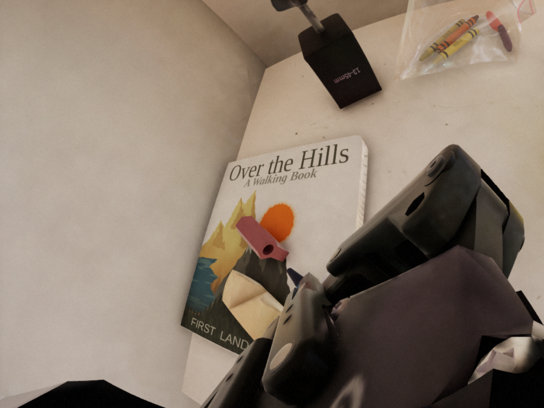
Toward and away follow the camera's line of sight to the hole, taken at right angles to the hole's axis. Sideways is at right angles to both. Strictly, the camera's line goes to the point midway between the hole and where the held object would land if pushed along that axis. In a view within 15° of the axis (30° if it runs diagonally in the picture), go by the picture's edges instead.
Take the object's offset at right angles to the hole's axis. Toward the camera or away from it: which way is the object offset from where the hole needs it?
Toward

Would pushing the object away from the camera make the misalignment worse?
No

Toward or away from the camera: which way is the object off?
Toward the camera
